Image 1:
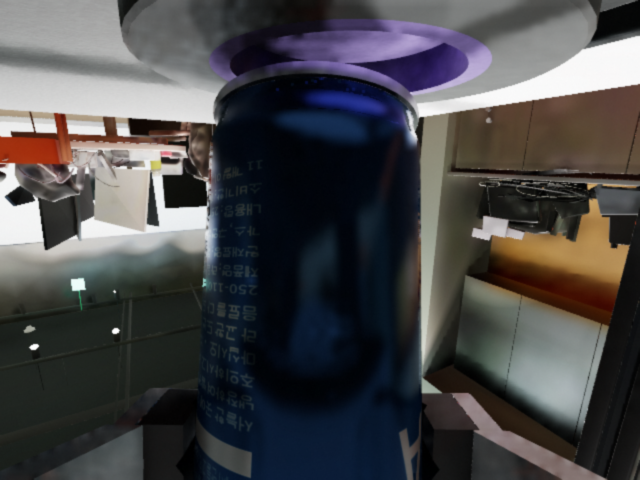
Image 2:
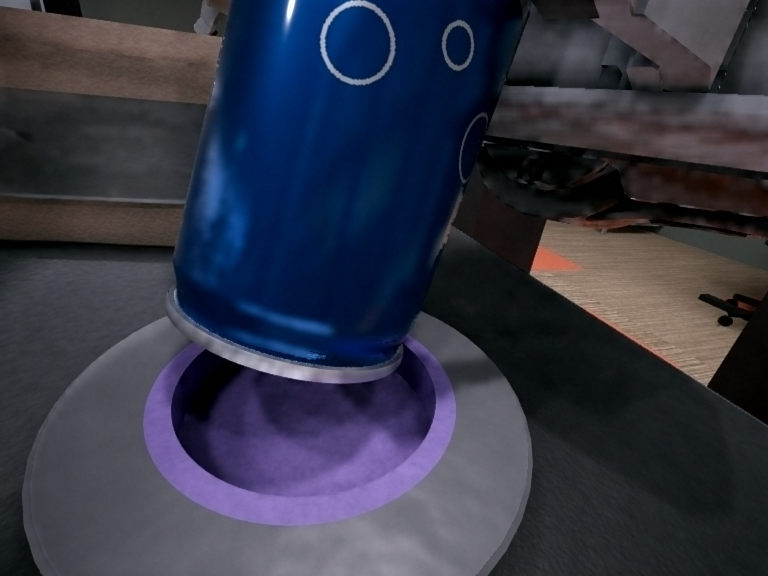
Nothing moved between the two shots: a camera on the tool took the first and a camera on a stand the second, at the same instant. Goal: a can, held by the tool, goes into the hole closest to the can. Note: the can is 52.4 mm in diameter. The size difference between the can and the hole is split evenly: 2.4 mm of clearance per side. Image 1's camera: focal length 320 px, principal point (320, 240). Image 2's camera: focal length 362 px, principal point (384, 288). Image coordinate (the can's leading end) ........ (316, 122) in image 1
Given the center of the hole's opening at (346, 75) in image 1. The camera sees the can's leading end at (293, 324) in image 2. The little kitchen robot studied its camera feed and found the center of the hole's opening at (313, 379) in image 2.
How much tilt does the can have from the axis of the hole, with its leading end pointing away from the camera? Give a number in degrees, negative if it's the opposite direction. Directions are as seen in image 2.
-12
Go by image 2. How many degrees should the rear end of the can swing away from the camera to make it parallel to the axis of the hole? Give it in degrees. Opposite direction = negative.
-12
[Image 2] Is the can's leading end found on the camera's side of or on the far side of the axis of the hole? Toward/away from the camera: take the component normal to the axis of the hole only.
far side
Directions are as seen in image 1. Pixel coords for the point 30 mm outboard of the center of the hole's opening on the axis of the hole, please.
(342, 193)
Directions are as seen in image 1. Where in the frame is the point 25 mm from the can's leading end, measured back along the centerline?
(314, 215)
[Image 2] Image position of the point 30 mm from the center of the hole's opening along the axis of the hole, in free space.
(318, 258)
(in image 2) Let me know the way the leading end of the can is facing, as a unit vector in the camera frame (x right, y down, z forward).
[-0.32, 0.93, 0.18]
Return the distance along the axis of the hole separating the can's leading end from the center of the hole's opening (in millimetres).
11.3
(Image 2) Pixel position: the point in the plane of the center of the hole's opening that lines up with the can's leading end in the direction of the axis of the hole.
(293, 363)
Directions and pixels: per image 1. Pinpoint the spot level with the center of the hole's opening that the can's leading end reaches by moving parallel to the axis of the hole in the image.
(316, 75)
